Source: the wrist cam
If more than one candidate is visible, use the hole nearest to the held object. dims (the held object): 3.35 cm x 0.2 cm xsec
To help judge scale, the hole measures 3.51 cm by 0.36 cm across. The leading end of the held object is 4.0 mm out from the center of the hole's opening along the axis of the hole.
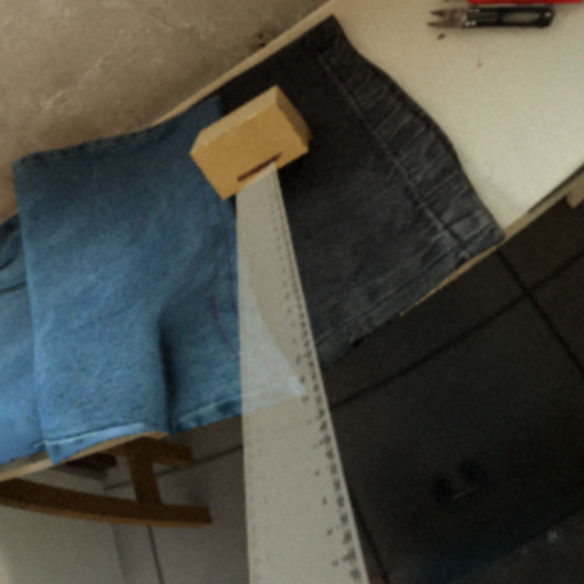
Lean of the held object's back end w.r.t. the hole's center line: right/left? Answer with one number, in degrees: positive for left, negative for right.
-5
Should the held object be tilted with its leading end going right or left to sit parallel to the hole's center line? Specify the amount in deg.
5° right
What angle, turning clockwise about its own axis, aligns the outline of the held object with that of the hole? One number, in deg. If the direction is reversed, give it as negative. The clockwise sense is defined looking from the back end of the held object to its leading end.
10
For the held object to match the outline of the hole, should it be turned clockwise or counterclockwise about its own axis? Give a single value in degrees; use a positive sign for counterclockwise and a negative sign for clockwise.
-10
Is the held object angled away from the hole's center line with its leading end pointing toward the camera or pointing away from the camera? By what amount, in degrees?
1° away
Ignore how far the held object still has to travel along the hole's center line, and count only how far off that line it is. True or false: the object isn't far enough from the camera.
False
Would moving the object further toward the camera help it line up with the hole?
Yes
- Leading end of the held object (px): (255, 178)
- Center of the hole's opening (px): (260, 167)
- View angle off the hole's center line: 22°
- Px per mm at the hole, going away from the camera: 1.4
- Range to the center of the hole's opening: 35.6 cm
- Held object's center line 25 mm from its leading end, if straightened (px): (253, 194)
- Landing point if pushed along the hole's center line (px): (256, 176)
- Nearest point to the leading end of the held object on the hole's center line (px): (259, 169)
